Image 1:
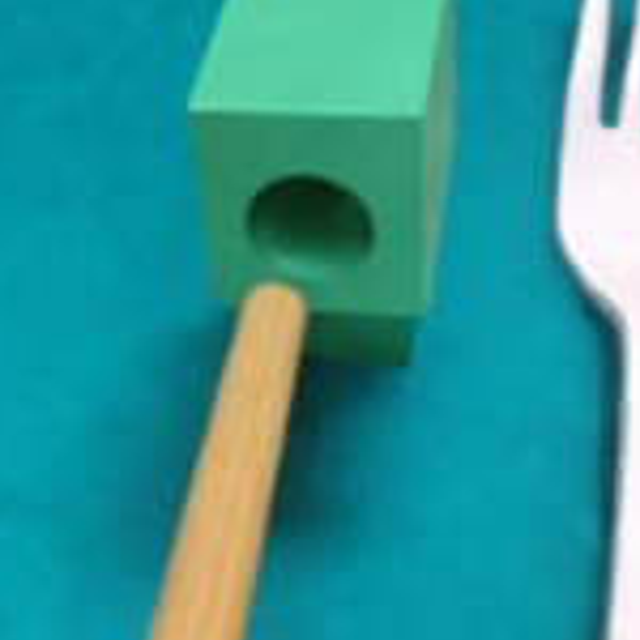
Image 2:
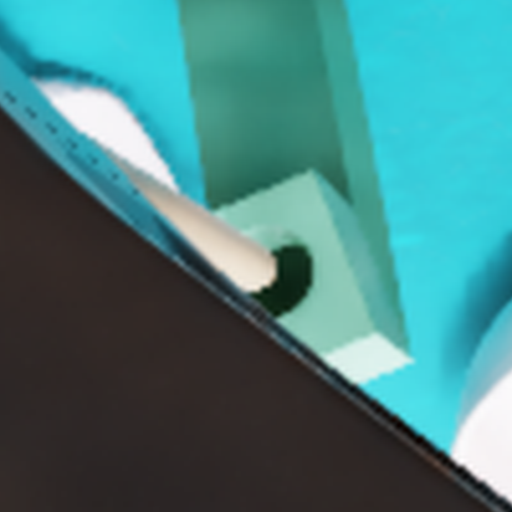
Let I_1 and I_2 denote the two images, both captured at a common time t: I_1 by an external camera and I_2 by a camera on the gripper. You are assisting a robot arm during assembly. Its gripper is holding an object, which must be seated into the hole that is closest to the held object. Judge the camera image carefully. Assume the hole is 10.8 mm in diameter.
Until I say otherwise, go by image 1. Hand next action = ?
Swing the object's tail end 2° away from the camera, pivoting on its leading end. Then guide it straight in.
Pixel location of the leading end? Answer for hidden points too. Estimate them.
(276, 303)
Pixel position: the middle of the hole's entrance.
(309, 228)
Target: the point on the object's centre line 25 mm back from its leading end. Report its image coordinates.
(220, 537)
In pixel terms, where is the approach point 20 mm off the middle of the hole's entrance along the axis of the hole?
(268, 392)
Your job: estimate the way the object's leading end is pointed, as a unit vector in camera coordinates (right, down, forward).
[0.20, -0.62, 0.76]
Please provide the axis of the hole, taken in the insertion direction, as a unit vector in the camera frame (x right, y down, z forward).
[0.22, -0.64, 0.74]
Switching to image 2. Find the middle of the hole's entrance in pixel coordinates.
(267, 272)
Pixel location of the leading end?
(255, 268)
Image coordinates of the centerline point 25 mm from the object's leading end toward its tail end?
(202, 240)
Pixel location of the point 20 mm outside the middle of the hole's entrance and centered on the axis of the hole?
(229, 244)
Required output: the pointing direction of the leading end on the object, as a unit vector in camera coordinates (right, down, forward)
[0.25, 0.21, 0.95]
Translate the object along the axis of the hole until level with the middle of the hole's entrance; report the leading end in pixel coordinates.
(277, 284)
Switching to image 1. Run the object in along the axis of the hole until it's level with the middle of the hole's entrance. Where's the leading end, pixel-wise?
(300, 210)
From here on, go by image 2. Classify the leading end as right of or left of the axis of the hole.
Right
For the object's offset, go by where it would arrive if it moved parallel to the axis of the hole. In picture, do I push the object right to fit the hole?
No
